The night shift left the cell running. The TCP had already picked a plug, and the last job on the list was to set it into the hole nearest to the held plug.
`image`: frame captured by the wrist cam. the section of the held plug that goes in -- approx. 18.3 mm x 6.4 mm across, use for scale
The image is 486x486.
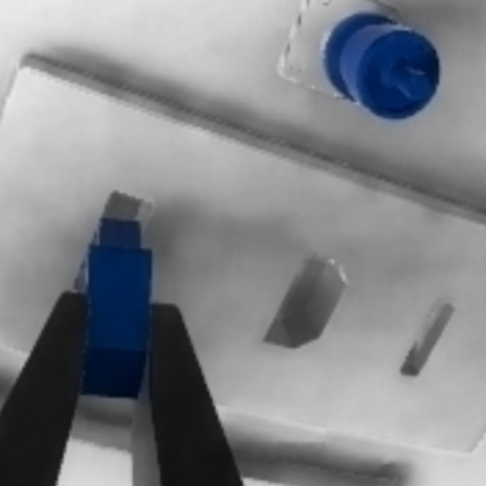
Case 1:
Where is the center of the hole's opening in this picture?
[113, 248]

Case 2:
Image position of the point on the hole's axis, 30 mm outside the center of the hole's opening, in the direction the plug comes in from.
[123, 342]

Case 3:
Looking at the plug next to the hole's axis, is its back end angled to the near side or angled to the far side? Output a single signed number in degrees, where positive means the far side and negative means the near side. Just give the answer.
9.3

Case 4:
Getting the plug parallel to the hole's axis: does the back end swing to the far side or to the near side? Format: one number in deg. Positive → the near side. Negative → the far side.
9.3

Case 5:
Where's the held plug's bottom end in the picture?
[114, 265]

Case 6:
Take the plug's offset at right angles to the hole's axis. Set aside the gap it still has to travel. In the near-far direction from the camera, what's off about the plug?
It's too far from the camera.

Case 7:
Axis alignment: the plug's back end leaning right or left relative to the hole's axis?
Left

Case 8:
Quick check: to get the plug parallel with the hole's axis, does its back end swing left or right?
Right

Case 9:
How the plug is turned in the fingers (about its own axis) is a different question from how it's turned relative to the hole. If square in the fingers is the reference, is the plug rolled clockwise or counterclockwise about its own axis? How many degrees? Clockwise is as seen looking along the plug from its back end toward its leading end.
Counterclockwise, 1.9°

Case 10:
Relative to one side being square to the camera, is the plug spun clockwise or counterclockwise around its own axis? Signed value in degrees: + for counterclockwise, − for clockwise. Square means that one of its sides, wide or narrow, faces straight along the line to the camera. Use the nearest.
-4.8

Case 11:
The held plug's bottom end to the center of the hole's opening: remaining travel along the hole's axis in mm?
2 mm

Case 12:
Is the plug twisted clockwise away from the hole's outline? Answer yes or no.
No

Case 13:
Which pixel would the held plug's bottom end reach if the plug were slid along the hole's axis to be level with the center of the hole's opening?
[113, 258]

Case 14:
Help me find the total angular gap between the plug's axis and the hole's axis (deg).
10.3°
